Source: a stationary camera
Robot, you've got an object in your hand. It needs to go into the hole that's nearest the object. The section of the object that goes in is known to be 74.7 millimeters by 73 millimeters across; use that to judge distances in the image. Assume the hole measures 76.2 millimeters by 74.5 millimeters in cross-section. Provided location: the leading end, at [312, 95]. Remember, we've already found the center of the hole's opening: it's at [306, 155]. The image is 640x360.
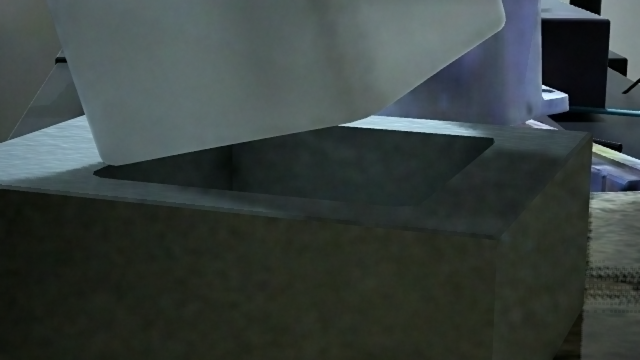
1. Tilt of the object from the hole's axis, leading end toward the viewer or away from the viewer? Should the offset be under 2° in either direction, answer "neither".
neither
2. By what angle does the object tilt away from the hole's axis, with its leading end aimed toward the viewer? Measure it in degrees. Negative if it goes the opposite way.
-0.2
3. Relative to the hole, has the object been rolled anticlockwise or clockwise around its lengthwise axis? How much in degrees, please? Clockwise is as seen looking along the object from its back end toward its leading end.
clockwise, 10.8°
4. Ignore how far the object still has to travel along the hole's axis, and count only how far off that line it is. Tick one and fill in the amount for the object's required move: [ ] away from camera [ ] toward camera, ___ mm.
Away from camera, 4.1 mm
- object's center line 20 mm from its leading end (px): [285, 10]
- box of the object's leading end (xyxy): [96, 22, 515, 171]
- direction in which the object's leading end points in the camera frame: [0.30, 0.93, 0.22]
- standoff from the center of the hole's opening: 15.0 mm
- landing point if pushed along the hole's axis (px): [311, 159]
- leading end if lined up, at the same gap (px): [306, 92]
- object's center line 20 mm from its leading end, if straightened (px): [312, 6]
